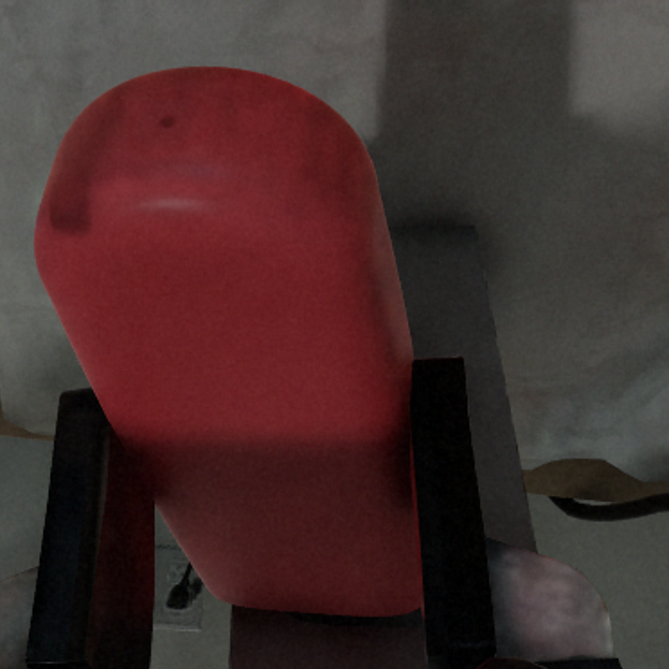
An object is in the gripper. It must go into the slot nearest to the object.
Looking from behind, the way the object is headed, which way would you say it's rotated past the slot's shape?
Clockwise.

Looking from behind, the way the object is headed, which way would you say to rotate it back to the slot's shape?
Counterclockwise.

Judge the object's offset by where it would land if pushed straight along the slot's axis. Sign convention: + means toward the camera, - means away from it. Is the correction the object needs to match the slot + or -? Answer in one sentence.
The correction is -.

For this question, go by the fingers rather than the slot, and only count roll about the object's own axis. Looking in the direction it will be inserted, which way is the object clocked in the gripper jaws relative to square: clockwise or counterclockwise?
Clockwise

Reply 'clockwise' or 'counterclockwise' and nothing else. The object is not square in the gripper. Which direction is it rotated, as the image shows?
clockwise

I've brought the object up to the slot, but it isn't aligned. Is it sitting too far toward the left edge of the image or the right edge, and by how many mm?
The left edge, 13.5 mm

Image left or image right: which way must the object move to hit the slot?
Image right

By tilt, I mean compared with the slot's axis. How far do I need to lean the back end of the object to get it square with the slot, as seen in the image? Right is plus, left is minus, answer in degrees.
7.6°

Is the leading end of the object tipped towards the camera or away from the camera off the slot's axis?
Away

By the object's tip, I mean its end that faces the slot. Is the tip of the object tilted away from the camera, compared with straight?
Yes

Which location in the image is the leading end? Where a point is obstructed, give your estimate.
(316, 560)

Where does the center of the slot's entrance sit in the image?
(386, 575)

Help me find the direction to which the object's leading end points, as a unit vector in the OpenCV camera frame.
[0.20, 0.49, 0.85]

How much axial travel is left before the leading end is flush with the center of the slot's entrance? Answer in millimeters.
8.0 mm
